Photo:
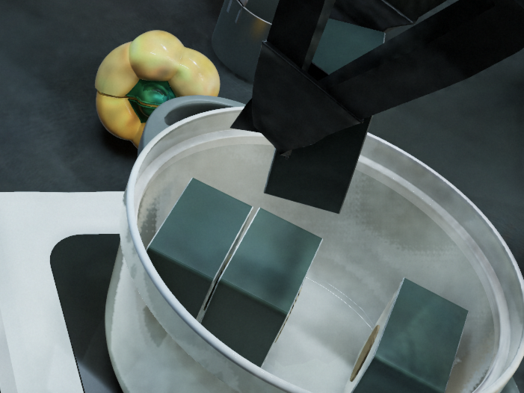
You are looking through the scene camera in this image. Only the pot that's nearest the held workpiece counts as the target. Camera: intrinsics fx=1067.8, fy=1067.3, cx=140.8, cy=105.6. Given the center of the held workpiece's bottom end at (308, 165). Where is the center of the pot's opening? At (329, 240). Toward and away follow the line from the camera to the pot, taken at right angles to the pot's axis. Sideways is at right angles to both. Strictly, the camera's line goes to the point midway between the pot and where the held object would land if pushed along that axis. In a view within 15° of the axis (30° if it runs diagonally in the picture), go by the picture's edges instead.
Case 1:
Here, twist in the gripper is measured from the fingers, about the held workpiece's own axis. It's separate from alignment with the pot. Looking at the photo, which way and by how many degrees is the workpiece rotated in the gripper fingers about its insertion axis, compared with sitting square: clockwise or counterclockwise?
counterclockwise, 13°

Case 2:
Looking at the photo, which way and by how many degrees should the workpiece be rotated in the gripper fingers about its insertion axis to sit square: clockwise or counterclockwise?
clockwise, 13°

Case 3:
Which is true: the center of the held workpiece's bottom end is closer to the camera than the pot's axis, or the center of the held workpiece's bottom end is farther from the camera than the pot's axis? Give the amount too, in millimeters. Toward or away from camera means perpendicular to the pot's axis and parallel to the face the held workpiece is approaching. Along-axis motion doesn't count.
farther, 2 mm

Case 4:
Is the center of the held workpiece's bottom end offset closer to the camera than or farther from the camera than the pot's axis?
farther

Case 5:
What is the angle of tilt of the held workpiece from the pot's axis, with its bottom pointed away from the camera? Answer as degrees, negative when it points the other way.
-1

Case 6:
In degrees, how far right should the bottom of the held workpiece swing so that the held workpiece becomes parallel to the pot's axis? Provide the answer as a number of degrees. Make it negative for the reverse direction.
-6

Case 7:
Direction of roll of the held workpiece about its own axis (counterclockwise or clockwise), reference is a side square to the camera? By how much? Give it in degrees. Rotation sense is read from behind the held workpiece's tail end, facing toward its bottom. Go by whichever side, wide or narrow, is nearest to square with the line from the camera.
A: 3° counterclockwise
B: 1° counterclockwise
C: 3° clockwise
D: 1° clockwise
A
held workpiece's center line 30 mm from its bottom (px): (337, 73)
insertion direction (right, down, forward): [-0.24, 0.77, 0.59]
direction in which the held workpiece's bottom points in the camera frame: [-0.16, 0.82, 0.55]
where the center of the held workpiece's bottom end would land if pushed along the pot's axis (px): (286, 214)
